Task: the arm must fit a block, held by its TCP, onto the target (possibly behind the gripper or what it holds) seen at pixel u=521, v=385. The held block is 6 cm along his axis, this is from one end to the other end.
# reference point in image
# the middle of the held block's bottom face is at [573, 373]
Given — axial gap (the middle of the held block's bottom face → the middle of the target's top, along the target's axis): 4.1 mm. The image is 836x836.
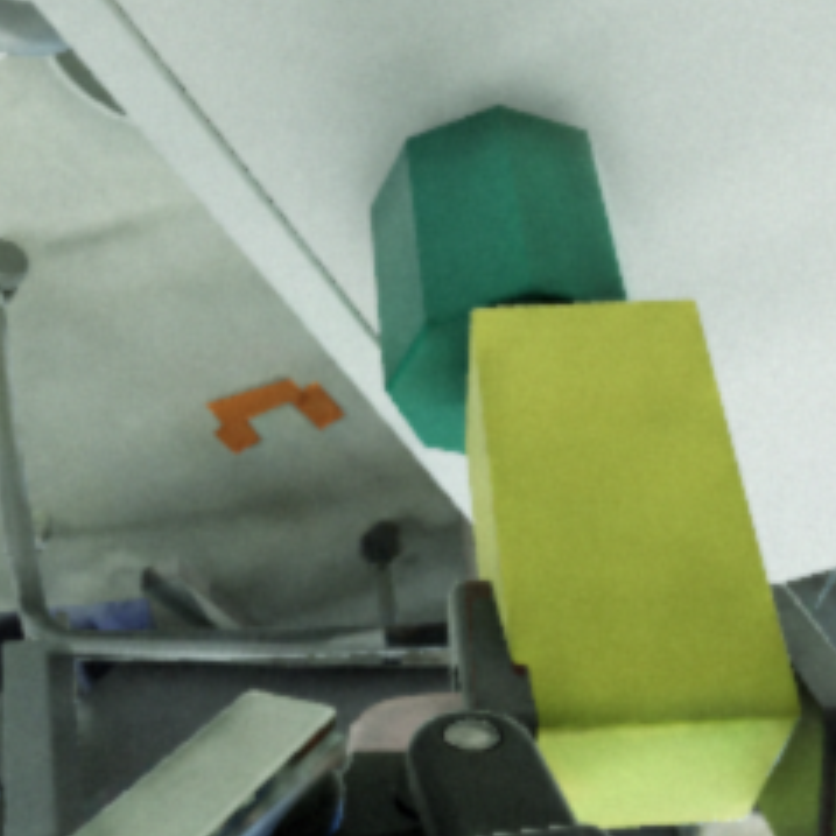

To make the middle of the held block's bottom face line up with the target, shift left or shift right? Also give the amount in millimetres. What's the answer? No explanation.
8 mm left
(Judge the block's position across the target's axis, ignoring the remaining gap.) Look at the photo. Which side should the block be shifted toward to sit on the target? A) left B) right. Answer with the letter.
A
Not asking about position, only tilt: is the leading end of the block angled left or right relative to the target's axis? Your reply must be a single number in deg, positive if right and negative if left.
1
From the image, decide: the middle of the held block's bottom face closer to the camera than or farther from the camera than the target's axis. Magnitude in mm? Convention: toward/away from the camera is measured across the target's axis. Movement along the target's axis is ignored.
6 mm closer
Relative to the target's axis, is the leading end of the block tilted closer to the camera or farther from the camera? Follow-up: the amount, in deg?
0°
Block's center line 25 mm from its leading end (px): [599, 522]
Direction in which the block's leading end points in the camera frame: [-0.05, -0.79, 0.61]
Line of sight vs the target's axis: 51°
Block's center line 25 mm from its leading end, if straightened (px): [602, 522]
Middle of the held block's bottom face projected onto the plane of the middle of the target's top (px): [569, 351]
